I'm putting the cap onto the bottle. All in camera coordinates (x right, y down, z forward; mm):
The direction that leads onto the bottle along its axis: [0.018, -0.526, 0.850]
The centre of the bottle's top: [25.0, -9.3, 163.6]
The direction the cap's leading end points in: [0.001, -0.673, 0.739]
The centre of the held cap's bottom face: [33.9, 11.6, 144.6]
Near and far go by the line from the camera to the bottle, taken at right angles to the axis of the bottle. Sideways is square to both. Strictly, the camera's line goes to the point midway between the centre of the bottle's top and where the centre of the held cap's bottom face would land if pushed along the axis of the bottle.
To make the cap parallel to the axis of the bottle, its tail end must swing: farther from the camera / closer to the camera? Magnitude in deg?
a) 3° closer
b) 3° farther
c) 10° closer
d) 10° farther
c
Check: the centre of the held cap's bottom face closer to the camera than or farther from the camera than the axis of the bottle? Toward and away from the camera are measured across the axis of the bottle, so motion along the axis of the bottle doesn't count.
farther
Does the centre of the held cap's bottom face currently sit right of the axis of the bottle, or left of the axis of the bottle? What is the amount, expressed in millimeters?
6.5 mm right
